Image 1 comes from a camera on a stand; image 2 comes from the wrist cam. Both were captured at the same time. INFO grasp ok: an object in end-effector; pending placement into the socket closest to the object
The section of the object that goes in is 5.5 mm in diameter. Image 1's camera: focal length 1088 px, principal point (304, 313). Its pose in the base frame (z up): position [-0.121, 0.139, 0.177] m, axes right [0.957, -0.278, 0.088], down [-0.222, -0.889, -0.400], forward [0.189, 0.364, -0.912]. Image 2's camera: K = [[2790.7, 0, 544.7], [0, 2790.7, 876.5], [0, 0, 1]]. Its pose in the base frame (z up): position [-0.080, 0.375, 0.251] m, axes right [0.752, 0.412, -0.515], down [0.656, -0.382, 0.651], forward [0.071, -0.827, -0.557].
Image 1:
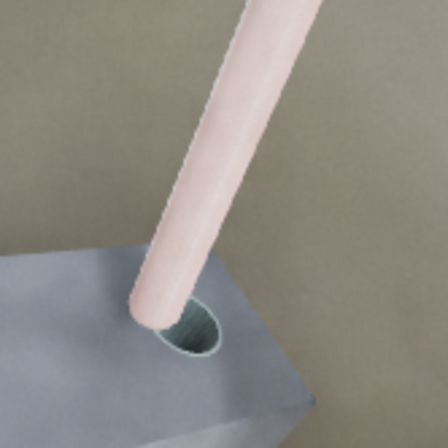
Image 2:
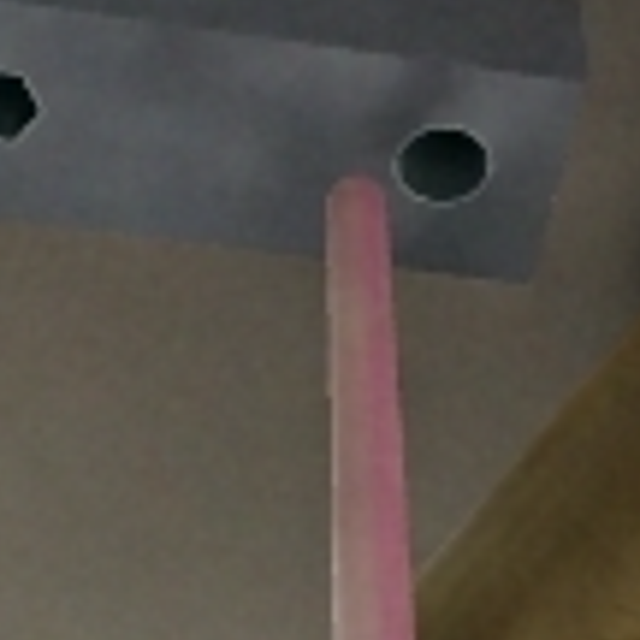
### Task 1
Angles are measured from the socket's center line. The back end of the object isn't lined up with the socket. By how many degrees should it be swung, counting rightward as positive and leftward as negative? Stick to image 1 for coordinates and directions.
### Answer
+10°
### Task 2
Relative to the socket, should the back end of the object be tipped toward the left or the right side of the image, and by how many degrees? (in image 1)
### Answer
Toward the right side, 10 degrees
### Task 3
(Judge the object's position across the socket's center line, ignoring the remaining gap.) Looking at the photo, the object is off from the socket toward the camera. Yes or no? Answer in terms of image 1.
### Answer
Yes
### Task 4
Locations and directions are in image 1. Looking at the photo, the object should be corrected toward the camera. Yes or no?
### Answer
No
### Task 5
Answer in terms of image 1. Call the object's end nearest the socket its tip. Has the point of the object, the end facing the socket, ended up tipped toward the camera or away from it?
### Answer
Toward the camera
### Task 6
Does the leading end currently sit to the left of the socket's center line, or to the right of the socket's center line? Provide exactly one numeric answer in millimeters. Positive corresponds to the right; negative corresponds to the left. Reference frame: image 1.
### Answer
-3
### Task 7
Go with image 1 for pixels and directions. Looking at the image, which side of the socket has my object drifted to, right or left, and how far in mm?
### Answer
Left, 3 mm
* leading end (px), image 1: (149, 318)
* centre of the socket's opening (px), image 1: (184, 322)
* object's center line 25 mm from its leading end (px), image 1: (242, 100)
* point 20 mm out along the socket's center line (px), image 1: (281, 190)
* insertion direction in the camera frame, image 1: [-0.53, 0.64, 0.56]
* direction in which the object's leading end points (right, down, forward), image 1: [-0.39, 0.76, 0.52]
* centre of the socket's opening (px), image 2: (443, 165)
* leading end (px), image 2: (356, 193)
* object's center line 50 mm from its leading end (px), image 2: (369, 515)
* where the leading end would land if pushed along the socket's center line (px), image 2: (354, 166)
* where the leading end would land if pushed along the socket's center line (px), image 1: (132, 343)
